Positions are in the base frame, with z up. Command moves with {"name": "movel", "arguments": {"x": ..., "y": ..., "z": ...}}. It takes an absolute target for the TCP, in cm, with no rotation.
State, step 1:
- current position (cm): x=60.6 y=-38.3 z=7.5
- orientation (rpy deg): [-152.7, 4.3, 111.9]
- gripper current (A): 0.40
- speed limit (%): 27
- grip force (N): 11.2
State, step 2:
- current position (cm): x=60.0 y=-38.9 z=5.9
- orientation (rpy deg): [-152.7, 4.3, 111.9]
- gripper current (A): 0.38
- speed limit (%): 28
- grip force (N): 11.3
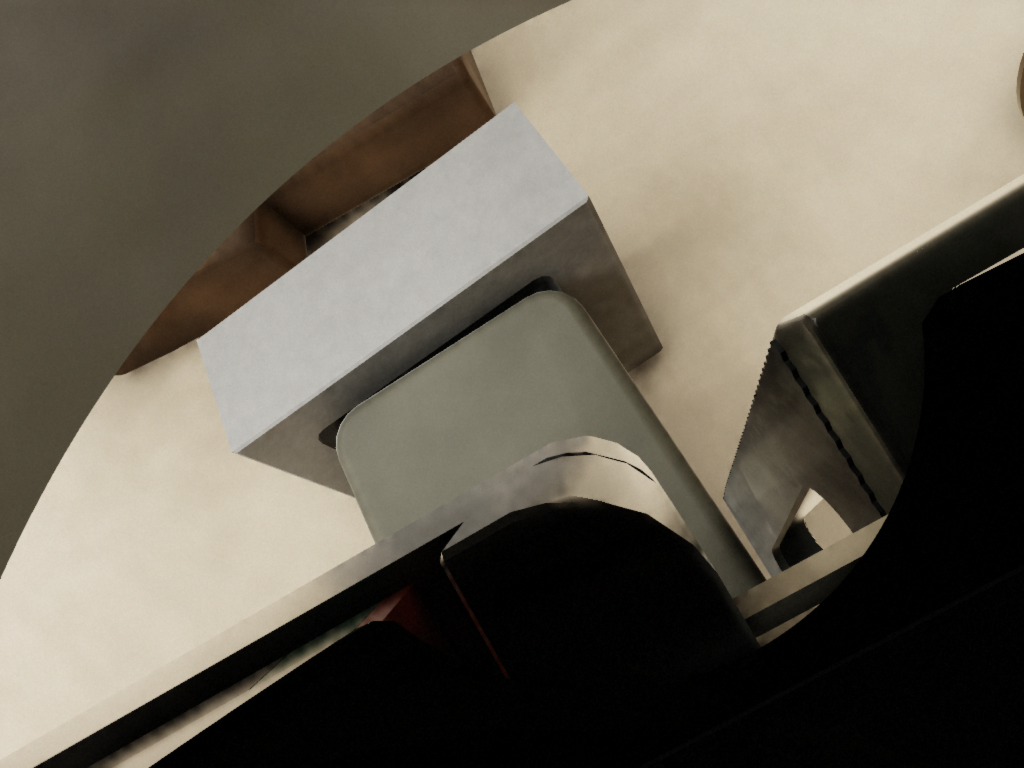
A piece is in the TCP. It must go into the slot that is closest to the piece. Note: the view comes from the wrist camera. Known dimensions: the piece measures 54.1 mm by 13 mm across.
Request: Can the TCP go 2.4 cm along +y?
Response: {"name": "movel", "arguments": {"x": 60.0, "y": -36.5, "z": 5.9}}
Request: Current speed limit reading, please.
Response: 28%
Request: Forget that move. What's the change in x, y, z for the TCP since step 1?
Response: x=-0.6 y=-0.6 z=-1.6
